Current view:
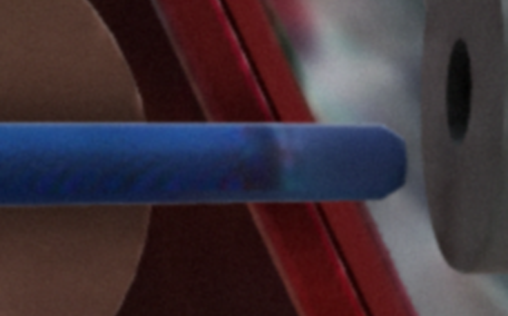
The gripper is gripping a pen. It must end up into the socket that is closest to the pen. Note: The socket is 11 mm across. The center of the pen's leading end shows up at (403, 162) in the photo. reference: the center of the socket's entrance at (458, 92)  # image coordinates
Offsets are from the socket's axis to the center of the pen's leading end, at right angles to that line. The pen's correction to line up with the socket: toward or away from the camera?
Toward

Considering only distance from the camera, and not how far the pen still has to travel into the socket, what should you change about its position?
Move it closer to the camera

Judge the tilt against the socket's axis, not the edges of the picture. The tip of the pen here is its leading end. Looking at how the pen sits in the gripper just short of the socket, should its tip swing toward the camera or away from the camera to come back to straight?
Its tip should swing 4.5° away from the camera.

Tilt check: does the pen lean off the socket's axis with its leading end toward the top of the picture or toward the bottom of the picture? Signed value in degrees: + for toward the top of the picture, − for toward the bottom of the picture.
1.1

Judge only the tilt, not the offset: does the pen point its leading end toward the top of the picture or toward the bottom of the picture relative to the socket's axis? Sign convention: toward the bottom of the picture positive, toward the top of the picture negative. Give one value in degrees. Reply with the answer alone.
-1.1
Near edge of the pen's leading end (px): (407, 162)
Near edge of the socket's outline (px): (471, 91)
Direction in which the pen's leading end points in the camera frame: [1.00, -0.01, 0.04]
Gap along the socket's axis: 4.4 mm
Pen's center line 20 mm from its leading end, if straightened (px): (211, 160)
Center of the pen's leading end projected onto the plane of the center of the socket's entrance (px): (445, 162)
